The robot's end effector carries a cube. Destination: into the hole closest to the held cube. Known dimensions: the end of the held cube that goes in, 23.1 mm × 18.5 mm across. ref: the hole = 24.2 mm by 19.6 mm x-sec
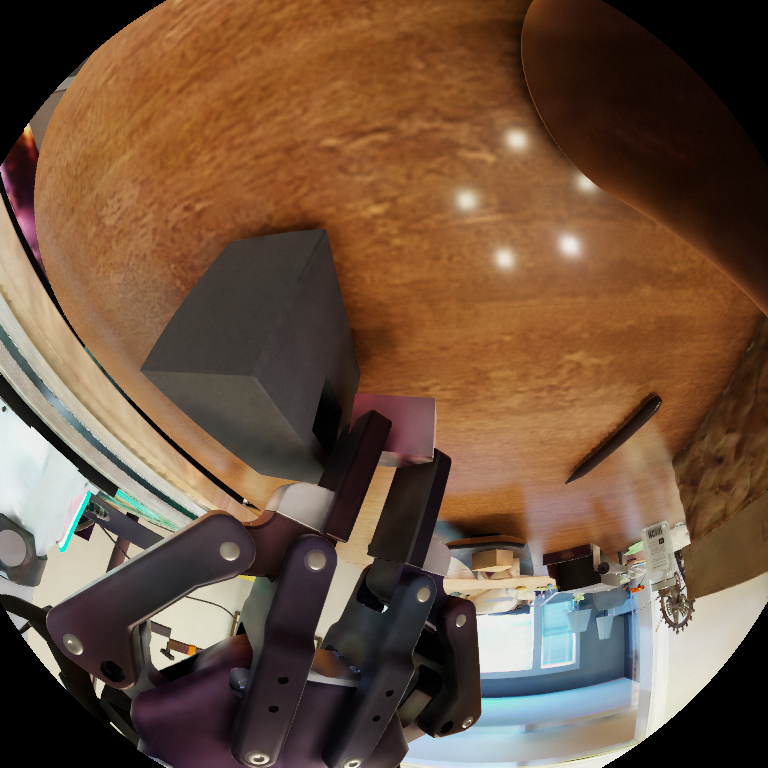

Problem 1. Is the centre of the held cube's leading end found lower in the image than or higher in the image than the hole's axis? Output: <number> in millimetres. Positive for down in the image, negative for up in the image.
3
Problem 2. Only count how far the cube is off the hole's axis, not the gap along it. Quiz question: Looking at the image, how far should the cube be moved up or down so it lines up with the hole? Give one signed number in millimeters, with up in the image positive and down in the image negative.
+3 mm
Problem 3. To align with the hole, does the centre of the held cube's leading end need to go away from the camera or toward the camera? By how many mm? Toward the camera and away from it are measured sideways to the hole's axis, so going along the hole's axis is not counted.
Toward, 8 mm
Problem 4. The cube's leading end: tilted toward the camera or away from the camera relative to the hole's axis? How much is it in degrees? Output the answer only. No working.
Away, 1°
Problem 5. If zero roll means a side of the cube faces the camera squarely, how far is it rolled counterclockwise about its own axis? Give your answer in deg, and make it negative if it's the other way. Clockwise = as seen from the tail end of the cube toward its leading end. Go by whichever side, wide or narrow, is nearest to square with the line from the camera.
-19
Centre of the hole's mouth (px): [329, 419]
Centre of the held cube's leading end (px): [358, 431]
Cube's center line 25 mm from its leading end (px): [431, 435]
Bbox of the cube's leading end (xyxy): [346, 393, 367, 464]
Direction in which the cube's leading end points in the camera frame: [-0.99, -0.04, 0.16]
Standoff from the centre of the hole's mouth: 8 mm
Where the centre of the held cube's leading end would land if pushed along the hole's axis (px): [335, 429]
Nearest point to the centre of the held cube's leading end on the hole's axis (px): [353, 421]
